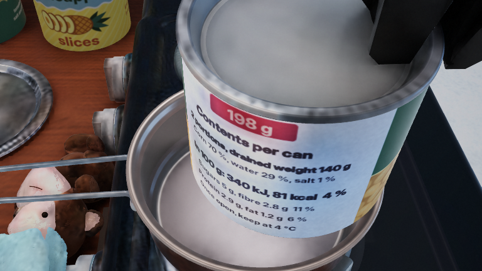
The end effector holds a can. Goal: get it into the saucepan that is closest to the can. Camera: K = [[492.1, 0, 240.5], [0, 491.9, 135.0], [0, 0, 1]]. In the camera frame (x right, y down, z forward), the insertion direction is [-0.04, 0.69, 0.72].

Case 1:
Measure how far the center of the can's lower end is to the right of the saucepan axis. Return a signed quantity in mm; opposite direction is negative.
+10.9
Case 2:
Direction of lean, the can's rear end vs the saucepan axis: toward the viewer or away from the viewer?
Toward
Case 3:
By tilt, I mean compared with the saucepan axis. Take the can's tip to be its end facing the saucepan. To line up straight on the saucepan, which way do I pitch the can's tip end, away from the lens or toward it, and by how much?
Toward the lens, 5°
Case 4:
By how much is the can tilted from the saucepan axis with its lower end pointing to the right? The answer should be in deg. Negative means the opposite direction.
+1
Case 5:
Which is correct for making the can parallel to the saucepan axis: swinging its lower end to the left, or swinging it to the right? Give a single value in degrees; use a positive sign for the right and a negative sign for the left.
-1
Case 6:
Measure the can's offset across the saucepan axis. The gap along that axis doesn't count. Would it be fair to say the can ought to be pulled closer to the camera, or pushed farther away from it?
pushed
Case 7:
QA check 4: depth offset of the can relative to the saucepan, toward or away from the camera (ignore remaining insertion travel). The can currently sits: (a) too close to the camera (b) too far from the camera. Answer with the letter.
a
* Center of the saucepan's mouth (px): [256, 159]
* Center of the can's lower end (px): [288, 151]
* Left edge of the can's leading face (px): [192, 139]
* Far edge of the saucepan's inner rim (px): [268, 83]
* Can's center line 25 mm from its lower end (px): [295, 101]
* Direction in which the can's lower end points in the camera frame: [-0.01, 0.63, 0.78]
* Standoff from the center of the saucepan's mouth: 17.7 mm
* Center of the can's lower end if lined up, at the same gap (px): [259, 126]
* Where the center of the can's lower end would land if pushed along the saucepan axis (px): [282, 183]
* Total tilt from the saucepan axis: 5 degrees
